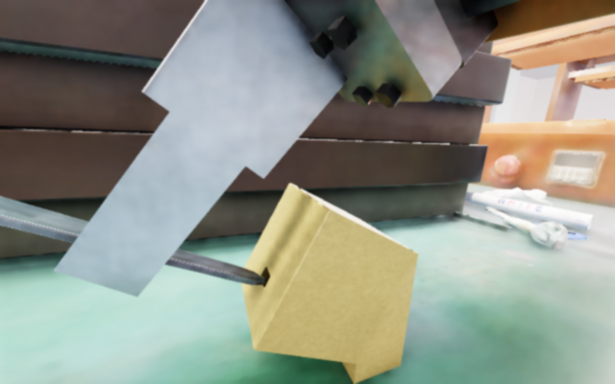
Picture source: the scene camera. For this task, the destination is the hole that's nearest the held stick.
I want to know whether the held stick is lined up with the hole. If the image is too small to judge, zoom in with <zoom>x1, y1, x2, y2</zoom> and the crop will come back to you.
<zoom>160, 220, 290, 350</zoom>
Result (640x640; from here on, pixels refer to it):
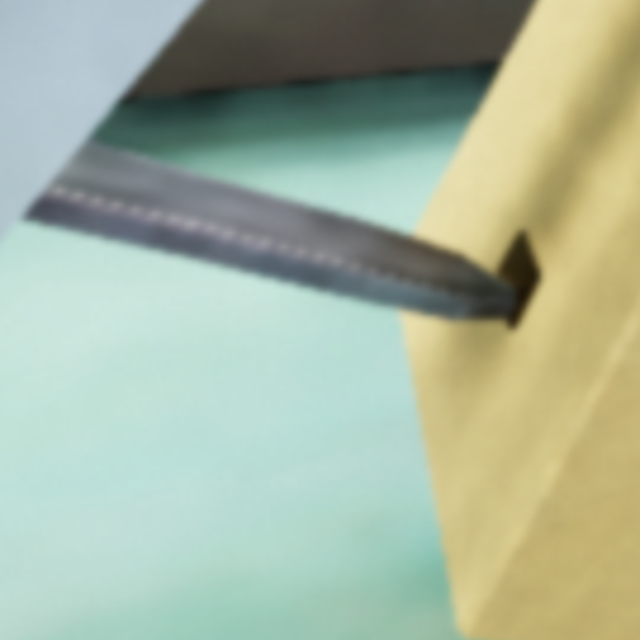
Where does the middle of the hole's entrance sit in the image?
(517, 278)
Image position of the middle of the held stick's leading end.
(510, 303)
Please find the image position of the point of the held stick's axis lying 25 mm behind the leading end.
(109, 196)
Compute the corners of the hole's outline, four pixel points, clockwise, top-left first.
(521, 223), (543, 278), (511, 337), (492, 277)
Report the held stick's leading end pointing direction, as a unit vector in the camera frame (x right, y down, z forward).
[0.80, 0.41, 0.43]
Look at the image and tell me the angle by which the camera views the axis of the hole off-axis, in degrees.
66°
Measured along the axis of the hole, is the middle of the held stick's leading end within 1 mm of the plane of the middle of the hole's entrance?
Yes
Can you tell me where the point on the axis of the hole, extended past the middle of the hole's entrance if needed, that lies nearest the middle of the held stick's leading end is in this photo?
(516, 278)
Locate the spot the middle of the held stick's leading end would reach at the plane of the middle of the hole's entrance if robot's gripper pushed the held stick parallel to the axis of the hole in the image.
(511, 303)
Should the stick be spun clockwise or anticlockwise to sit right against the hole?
anticlockwise
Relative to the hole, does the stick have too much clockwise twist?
Yes.
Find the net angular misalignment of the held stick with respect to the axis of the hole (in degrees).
1°
